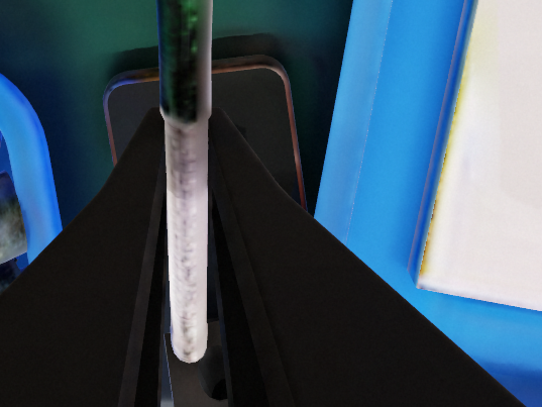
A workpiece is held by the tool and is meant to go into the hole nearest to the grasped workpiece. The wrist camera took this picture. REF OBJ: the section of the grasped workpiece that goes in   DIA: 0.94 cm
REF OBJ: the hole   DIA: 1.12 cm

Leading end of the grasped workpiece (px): x=189, y=345
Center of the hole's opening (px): x=218, y=371
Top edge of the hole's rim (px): x=216, y=345
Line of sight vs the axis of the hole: 12.8°
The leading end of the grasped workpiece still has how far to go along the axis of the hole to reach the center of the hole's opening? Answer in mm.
Can't tell exactly from nearly end-on: probably 0 to 19 mm. A side view would settle it.
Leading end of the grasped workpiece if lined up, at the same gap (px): x=215, y=362
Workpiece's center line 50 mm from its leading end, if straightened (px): x=155, y=269
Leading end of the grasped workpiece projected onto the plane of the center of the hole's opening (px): x=193, y=355
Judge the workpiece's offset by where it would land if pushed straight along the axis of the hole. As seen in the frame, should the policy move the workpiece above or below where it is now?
Below
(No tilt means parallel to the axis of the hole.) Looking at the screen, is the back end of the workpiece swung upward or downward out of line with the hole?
upward
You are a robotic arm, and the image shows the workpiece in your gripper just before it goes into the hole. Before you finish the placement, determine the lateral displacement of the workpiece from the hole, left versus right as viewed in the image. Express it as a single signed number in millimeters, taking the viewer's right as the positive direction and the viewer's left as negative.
-6.3 mm
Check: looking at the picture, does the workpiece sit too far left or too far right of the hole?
Too far left
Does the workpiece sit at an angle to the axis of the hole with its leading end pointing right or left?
Left
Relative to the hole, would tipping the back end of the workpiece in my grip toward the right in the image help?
No
